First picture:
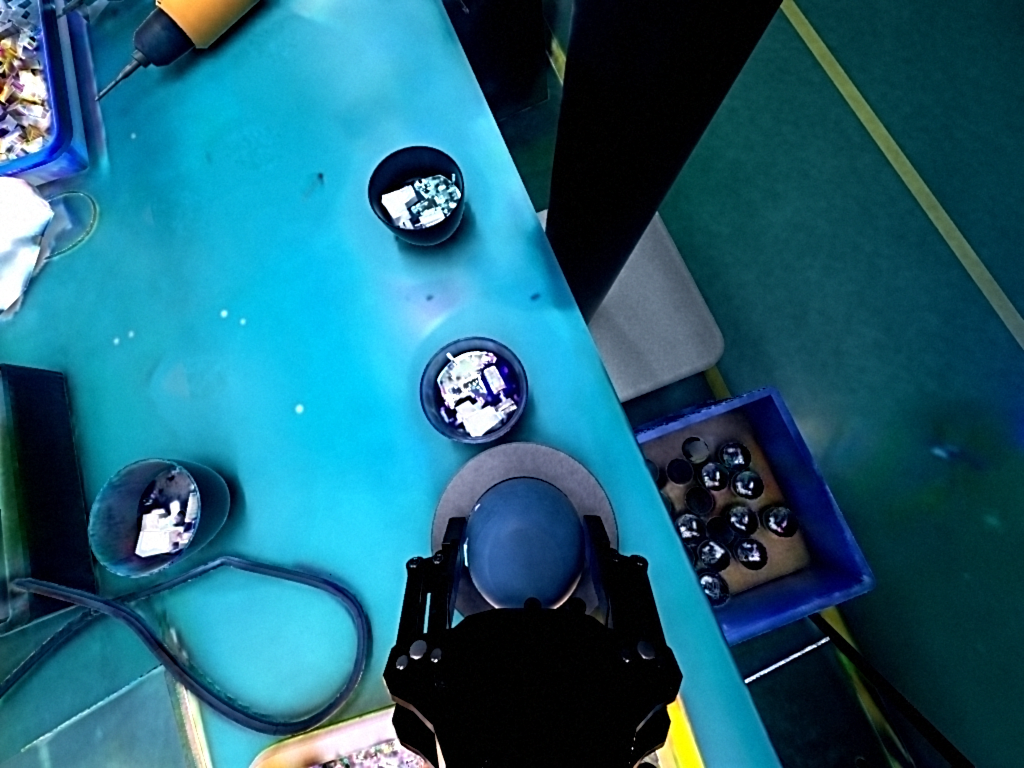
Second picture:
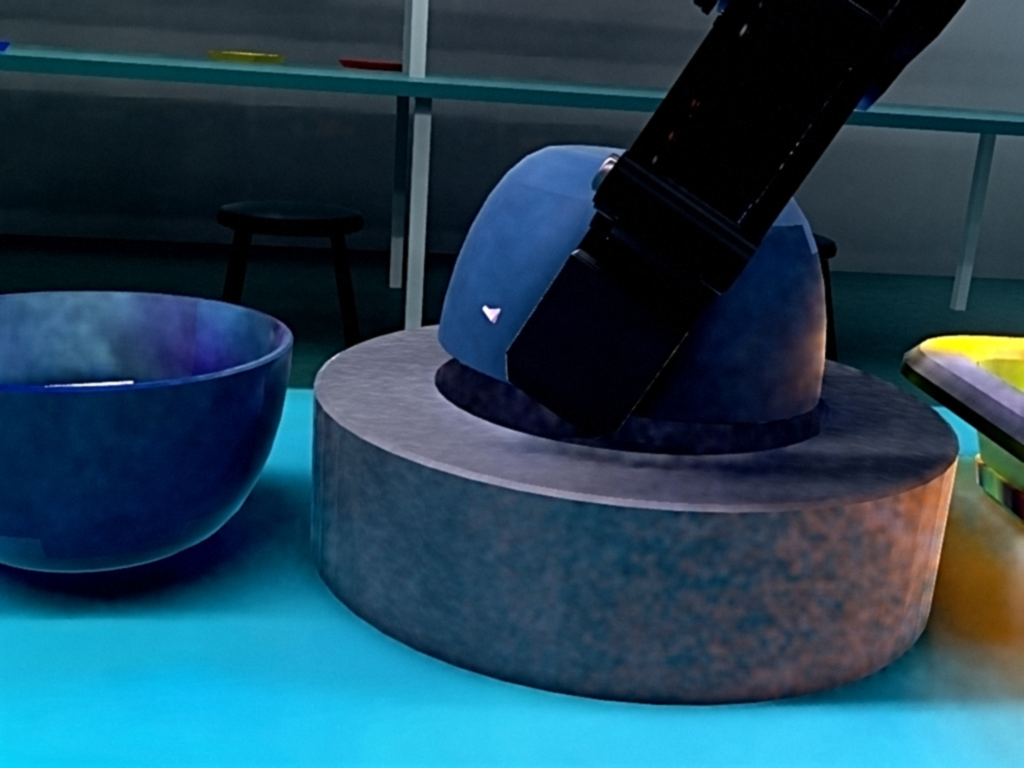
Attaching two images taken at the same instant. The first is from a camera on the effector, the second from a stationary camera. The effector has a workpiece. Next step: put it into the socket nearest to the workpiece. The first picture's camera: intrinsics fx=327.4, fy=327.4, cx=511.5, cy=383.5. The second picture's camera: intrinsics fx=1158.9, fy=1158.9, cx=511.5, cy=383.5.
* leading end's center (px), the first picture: (524, 537)
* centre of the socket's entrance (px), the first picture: (524, 537)
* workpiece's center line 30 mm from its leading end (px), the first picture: (526, 563)
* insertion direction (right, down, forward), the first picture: [0.03, 0.17, 0.98]
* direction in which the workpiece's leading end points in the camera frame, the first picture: [0.01, 0.10, 0.99]
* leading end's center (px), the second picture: (626, 361)
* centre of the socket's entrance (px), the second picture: (630, 388)
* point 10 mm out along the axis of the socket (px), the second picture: (636, 329)
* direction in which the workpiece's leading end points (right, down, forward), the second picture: [-0.14, 0.95, 0.27]
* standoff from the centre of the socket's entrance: 4.5 mm
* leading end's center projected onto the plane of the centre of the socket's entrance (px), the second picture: (623, 387)
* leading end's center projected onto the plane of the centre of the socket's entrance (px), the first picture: (524, 535)
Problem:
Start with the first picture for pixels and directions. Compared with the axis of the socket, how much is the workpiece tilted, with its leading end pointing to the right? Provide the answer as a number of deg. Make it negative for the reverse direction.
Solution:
-1
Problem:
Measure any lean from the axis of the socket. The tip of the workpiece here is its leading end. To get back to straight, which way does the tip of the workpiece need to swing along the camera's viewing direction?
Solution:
Away from the camera
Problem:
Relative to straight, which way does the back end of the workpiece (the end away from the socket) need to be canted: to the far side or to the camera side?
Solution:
Camera side
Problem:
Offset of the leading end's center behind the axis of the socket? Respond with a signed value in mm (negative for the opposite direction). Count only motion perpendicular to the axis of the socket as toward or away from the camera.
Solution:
-1.1
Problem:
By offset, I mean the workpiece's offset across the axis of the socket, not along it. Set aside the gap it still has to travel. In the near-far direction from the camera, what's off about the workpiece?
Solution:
It's too near the camera.
